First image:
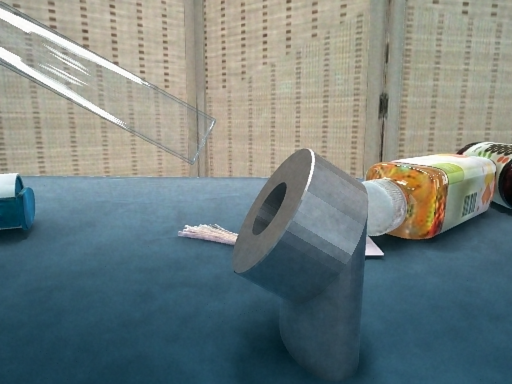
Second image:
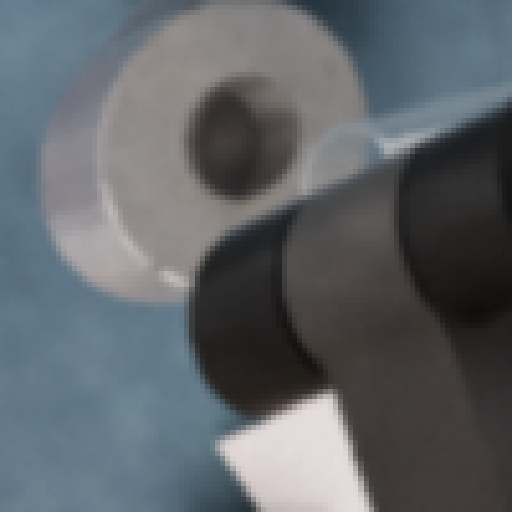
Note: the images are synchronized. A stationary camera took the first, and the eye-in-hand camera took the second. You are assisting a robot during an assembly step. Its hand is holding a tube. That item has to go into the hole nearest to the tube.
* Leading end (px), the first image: (204, 142)
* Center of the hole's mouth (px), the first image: (268, 208)
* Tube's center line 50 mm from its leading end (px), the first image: (83, 77)
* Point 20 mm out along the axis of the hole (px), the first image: (224, 182)
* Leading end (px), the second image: (348, 183)
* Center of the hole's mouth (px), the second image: (245, 135)
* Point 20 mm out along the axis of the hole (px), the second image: (301, 117)
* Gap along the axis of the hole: 33 mm
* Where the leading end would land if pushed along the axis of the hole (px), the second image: (251, 208)
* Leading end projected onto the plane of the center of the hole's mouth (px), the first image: (274, 185)
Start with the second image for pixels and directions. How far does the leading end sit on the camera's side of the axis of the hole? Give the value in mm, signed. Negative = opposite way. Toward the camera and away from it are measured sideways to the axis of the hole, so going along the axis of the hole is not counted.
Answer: +1
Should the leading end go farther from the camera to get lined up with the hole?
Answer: Yes
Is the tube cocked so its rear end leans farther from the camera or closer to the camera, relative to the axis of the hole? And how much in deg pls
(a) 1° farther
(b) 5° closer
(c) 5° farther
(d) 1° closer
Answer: c
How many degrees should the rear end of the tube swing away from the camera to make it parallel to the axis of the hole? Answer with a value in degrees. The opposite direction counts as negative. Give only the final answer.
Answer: -5
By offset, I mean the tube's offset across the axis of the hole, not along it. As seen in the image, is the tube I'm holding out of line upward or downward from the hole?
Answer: downward
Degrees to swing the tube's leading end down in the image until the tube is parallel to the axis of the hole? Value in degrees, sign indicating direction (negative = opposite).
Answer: +1
